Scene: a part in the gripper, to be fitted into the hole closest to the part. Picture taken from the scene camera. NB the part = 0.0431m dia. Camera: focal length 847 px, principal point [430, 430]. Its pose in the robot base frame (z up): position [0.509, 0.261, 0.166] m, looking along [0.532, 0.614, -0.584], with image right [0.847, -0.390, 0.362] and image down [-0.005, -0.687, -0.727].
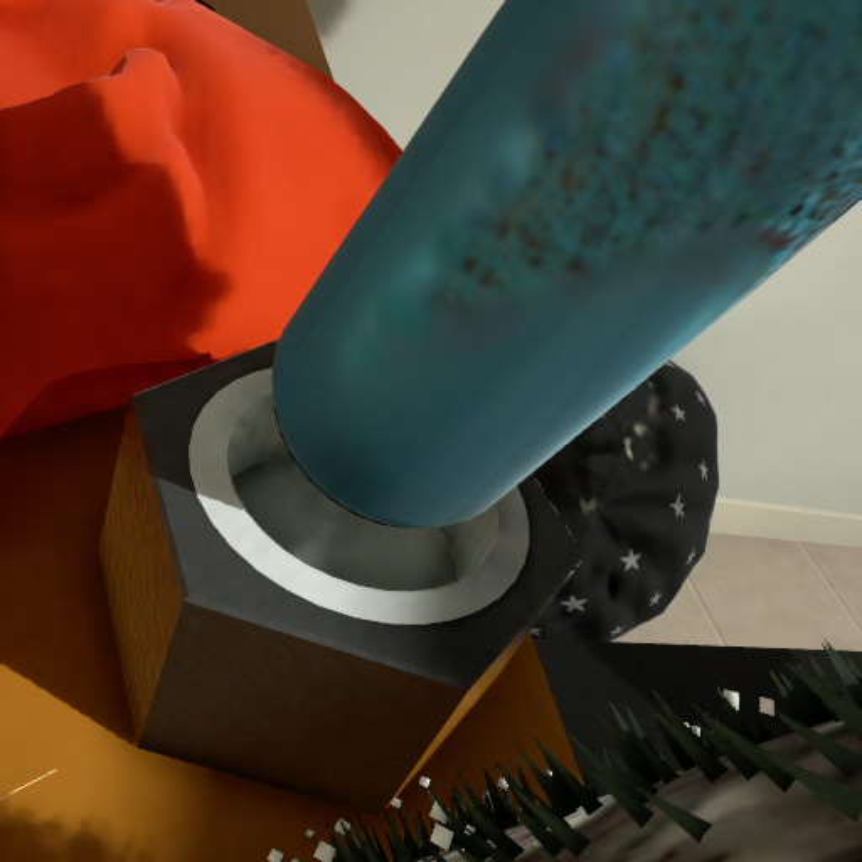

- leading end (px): [382, 422]
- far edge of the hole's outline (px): [401, 403]
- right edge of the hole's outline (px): [497, 534]
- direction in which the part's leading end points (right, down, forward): [-0.50, 0.50, 0.71]
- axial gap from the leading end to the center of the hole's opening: 9.9 mm
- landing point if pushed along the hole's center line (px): [363, 465]
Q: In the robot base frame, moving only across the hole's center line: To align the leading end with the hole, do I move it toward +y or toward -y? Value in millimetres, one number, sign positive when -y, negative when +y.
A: 2.8
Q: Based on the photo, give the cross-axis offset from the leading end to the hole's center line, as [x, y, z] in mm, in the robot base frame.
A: [0.0, -2.8, 0.0]
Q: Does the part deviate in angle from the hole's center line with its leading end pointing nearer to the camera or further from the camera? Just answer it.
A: further
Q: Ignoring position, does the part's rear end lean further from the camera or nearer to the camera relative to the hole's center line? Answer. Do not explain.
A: nearer
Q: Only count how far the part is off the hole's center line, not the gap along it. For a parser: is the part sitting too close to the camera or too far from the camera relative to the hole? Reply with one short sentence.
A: It is too far from the camera.
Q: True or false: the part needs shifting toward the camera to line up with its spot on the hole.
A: True
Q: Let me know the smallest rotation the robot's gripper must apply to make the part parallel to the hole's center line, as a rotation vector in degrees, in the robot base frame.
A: [-17, -3, 0]
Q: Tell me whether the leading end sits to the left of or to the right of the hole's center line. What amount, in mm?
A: left, 1.7 mm
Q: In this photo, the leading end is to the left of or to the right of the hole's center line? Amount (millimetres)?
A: left, 1.7 mm
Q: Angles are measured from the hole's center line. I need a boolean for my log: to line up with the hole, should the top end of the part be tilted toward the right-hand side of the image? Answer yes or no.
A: no
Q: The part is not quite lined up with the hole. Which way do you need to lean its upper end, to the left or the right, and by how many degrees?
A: To the left, 12.2°
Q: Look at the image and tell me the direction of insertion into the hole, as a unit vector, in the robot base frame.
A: [0.00, 0.00, -1.00]
